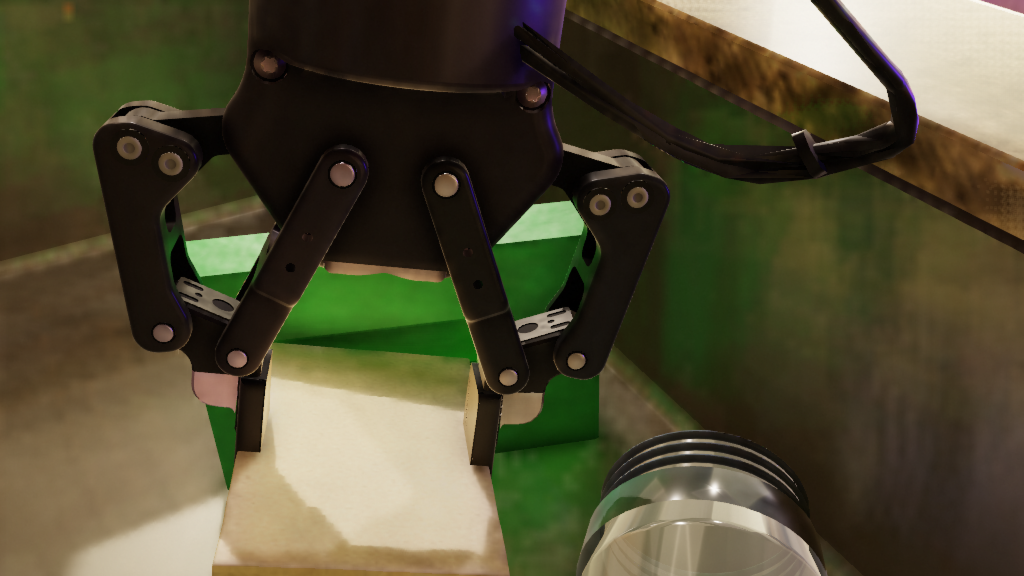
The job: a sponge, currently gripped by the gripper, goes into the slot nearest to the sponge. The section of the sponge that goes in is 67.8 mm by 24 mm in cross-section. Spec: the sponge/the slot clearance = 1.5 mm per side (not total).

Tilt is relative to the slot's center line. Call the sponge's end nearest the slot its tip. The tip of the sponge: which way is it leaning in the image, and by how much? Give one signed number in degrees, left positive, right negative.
-2.2°
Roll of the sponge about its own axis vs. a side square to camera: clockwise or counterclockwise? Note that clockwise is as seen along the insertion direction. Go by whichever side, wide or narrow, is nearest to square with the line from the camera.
Clockwise
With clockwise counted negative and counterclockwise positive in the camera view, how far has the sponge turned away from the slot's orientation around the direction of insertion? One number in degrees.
-11.7°
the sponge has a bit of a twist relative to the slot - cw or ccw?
cw
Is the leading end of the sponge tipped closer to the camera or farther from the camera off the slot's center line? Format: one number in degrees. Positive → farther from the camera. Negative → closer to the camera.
+8.4
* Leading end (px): (365, 380)
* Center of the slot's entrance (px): (377, 361)
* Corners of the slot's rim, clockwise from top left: (266, 341), (477, 317), (481, 379), (279, 404)
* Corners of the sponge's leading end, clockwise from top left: (264, 340), (469, 356), (460, 417), (260, 404)
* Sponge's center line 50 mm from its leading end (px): (362, 464)
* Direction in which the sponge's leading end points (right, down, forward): [-0.12, -0.41, 0.91]
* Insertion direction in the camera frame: [-0.15, -0.53, 0.83]
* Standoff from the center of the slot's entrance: 10.3 mm
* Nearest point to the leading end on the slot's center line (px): (378, 379)
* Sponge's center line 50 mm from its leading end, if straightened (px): (370, 483)
